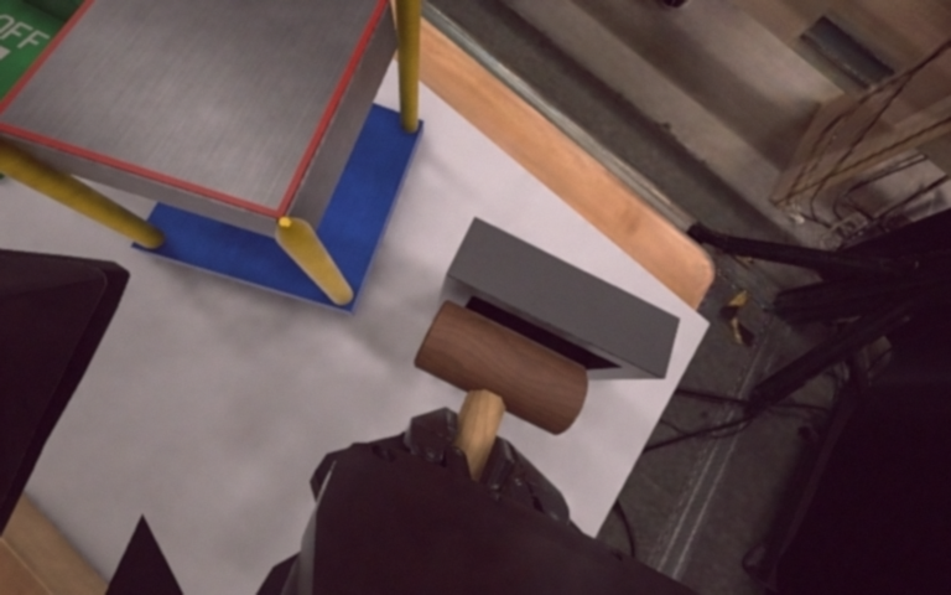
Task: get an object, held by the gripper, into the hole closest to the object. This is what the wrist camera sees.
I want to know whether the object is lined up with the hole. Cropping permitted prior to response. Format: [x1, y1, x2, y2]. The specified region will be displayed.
[360, 200, 750, 590]
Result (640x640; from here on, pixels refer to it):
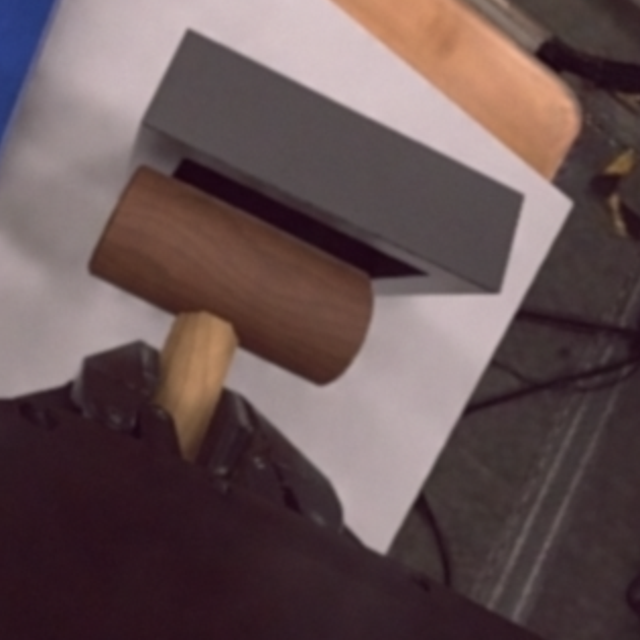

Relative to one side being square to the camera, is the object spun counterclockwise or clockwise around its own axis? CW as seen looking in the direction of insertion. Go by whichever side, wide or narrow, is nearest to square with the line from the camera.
Clockwise

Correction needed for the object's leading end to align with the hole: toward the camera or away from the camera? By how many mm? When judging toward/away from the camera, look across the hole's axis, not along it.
Unclear from this view: somewhere between 3 mm toward and 8 mm away. I'd look again from closer, or from another side.

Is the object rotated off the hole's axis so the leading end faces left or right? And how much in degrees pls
Left, 1°

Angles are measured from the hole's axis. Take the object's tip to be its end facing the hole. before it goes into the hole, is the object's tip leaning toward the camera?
no

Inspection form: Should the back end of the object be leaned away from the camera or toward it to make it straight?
The back end should be leaned 10° away from the camera.

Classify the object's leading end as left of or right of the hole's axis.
Left

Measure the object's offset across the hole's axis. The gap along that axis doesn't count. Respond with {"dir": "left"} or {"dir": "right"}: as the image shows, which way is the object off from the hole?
{"dir": "left"}
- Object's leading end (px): x=249, y=221
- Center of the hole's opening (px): x=286, y=225
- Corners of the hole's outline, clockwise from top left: x=184, y=155, x=433, y=275, x=367, y=280, x=164, y=183
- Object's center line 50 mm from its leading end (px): x=186, y=378
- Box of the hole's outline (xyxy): [164, 155, 433, 280]
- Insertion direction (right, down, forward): [0.40, -0.87, 0.29]
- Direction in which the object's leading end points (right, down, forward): [0.39, -0.81, 0.44]
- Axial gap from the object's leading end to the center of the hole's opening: 5 mm
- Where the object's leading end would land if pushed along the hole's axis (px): x=255, y=207
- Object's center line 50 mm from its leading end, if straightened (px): x=185, y=379
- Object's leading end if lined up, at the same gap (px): x=281, y=238
